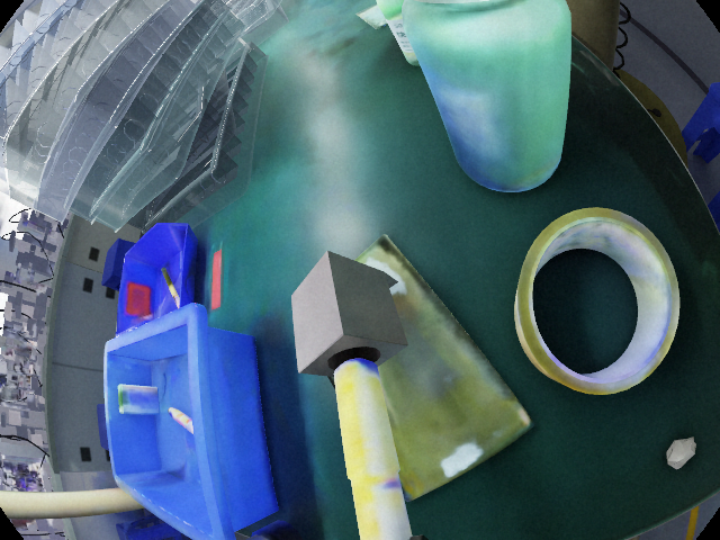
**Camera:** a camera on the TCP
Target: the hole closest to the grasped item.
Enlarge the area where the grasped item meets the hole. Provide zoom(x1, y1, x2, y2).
zoom(220, 270, 450, 500)
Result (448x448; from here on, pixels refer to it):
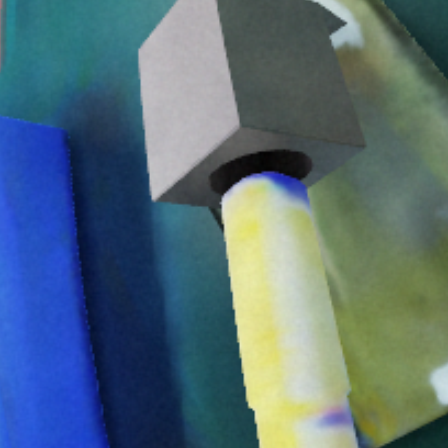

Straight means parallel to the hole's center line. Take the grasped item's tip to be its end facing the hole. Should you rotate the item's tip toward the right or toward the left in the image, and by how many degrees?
Toward the left, 2°

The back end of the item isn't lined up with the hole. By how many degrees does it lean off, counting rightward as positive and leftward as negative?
-2°

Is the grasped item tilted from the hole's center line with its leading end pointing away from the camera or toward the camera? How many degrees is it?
Away, 8°

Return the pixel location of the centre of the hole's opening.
(260, 175)

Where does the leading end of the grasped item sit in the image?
(262, 188)

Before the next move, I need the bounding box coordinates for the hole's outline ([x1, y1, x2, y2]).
[207, 149, 313, 197]

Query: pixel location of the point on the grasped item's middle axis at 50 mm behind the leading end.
(297, 385)

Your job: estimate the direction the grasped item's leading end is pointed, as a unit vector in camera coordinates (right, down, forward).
[-0.15, -0.65, 0.75]

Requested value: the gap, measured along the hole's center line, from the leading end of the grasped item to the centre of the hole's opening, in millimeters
3 mm

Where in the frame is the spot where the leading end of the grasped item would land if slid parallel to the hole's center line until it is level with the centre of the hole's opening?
(260, 176)

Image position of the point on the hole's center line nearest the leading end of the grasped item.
(263, 187)
